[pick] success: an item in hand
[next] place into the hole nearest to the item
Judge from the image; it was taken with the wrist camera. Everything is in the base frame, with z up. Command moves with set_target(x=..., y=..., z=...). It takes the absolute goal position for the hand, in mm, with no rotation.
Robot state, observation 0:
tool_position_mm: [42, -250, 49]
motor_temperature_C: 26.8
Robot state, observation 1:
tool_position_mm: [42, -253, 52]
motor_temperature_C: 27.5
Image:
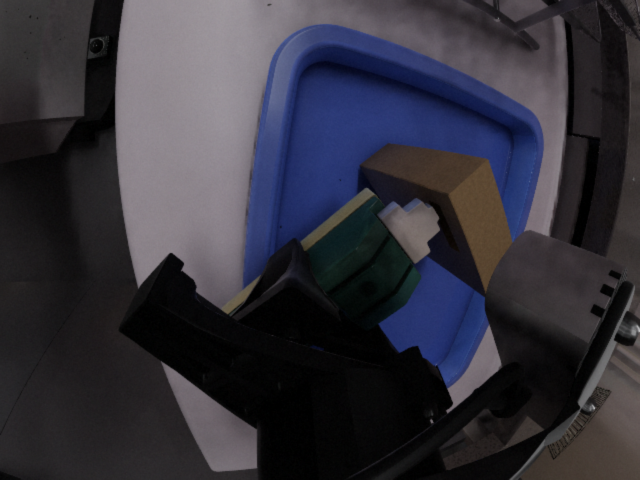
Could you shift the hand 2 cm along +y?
set_target(x=42, y=-233, z=52)
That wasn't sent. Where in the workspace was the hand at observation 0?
[42, -250, 49]
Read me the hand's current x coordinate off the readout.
42 mm
